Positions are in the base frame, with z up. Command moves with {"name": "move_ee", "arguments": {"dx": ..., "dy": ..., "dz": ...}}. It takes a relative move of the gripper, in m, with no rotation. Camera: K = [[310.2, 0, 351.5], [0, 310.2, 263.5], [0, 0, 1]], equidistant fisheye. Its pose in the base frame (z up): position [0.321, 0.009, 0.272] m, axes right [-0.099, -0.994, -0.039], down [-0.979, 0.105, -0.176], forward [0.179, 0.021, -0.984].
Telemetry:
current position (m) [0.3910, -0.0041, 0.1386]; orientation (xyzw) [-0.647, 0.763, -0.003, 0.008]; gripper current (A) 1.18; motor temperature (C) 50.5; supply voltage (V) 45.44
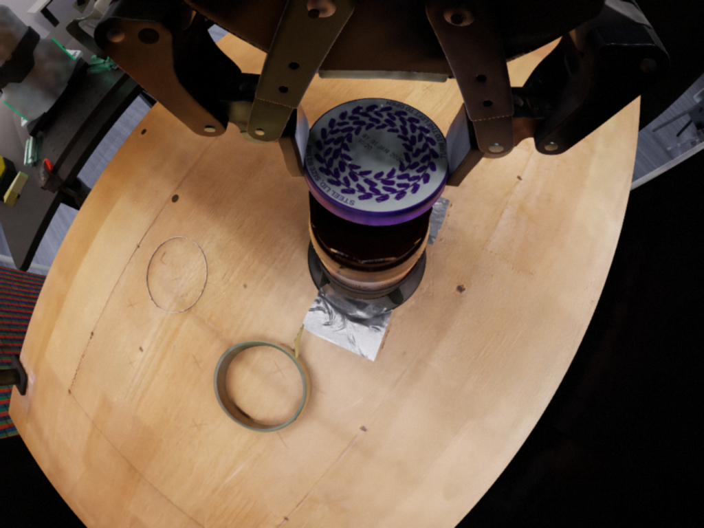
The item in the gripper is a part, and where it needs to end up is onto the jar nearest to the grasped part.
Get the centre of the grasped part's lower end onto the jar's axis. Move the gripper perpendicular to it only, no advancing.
{"name": "move_ee", "arguments": {"dx": -0.0143, "dy": 0.0041, "dz": 0.0000}}
